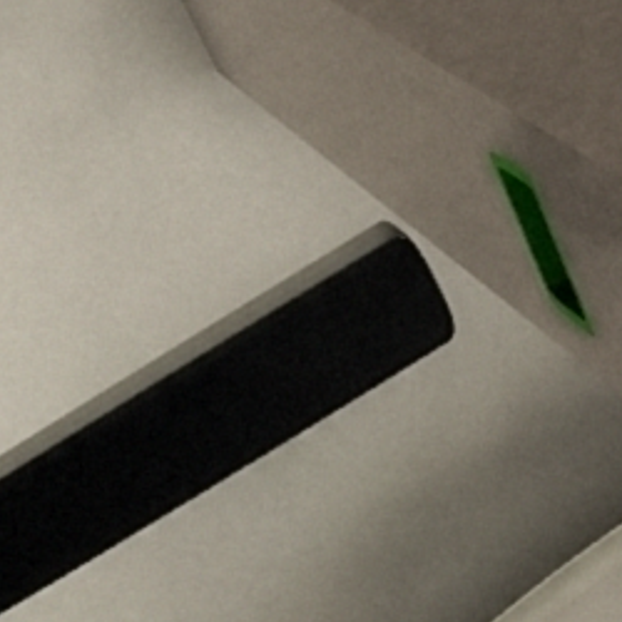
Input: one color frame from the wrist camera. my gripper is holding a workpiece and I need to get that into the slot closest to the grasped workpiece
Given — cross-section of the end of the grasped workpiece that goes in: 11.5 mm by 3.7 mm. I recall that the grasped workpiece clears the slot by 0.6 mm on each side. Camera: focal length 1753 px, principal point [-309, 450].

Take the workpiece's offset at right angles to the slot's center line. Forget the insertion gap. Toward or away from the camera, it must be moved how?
Toward the camera
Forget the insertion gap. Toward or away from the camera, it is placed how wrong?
Too far away from the camera
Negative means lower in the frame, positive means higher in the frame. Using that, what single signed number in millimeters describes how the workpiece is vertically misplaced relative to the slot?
+2.3 mm
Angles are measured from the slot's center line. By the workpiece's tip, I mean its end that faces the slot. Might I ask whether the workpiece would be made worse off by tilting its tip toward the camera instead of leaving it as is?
Yes
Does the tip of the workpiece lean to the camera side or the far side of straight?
It leans to the camera side, by 2°.
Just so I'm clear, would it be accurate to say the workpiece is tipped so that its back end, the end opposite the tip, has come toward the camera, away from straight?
No
